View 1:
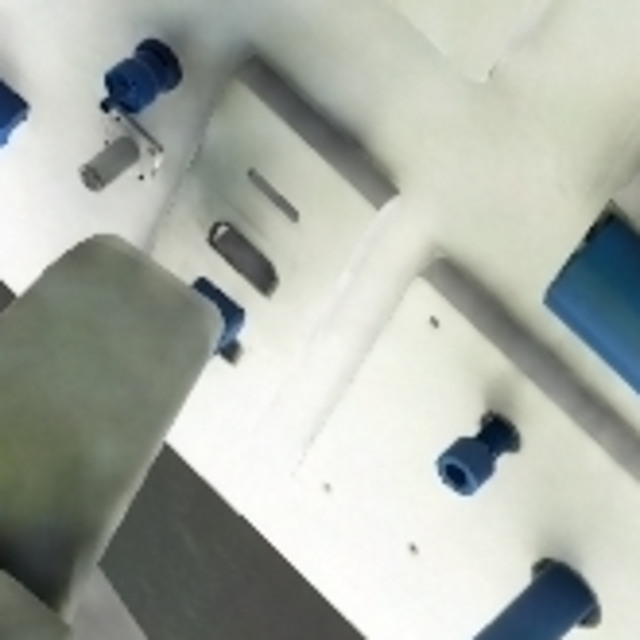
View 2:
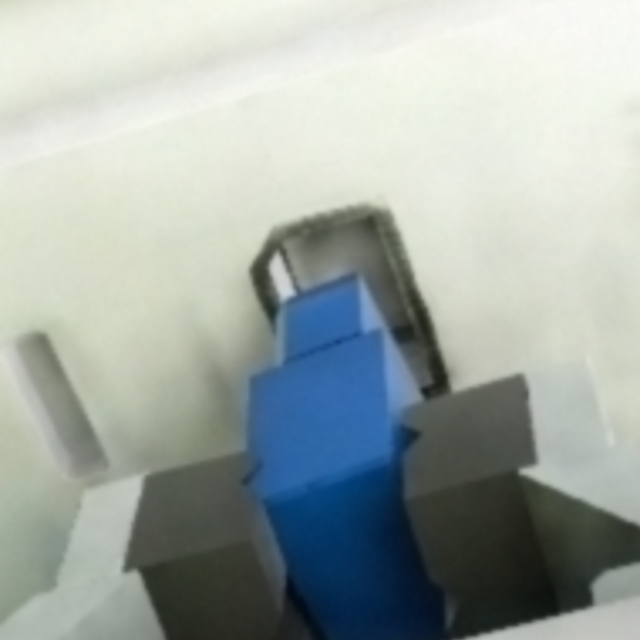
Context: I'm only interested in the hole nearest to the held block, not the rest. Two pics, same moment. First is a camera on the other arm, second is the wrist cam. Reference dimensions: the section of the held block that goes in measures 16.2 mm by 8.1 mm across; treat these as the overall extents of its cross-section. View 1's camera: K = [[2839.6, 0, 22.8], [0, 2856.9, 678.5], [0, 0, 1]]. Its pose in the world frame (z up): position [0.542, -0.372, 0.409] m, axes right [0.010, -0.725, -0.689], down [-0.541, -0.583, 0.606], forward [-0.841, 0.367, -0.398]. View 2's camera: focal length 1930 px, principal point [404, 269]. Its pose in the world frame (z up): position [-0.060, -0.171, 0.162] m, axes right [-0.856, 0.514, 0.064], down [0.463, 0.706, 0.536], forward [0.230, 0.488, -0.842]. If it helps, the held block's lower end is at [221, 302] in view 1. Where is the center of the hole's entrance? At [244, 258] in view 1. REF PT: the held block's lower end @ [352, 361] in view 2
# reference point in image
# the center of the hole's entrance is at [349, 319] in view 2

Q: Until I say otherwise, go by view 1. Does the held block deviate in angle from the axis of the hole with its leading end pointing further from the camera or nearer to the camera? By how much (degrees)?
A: further, 1°

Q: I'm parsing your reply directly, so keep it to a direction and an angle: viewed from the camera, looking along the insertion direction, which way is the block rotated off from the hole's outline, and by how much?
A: counterclockwise 6°
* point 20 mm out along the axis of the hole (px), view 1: [192, 301]
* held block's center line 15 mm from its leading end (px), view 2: [357, 470]
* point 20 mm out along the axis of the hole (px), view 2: [358, 454]
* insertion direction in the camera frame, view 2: [-0.06, -0.54, 0.84]
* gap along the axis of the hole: 13.5 mm
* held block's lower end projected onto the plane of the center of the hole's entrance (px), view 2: [346, 275]
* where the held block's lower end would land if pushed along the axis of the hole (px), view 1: [256, 272]

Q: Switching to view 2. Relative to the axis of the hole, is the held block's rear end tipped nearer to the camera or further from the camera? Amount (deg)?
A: nearer, 1°
